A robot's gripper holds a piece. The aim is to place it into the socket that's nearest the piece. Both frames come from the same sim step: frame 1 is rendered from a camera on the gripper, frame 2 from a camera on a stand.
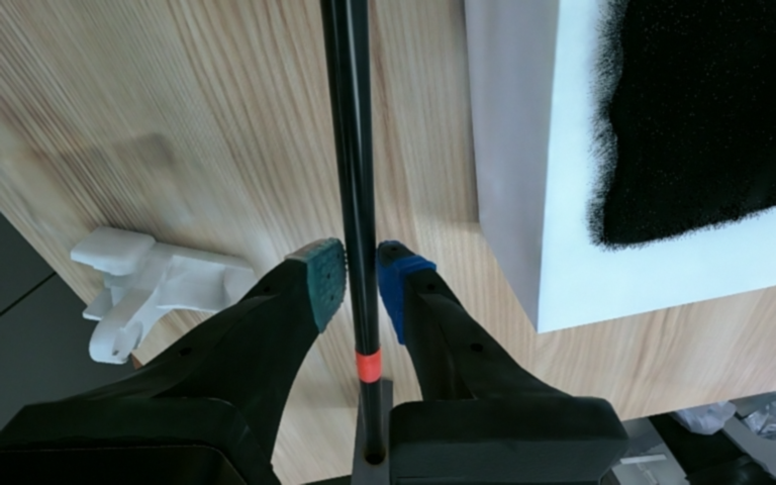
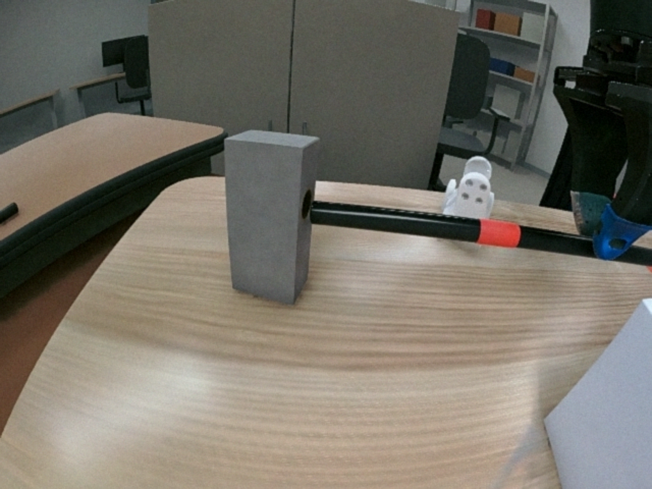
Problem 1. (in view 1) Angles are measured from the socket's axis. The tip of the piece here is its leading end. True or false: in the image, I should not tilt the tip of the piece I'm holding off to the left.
False
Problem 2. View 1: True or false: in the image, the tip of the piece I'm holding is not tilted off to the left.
True
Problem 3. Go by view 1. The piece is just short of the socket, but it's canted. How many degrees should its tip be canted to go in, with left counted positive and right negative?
+4°
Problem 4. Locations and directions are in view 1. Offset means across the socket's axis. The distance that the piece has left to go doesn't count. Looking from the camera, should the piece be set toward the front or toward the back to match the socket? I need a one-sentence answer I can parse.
It should be set toward the front.
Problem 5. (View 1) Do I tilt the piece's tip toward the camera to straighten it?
Yes.
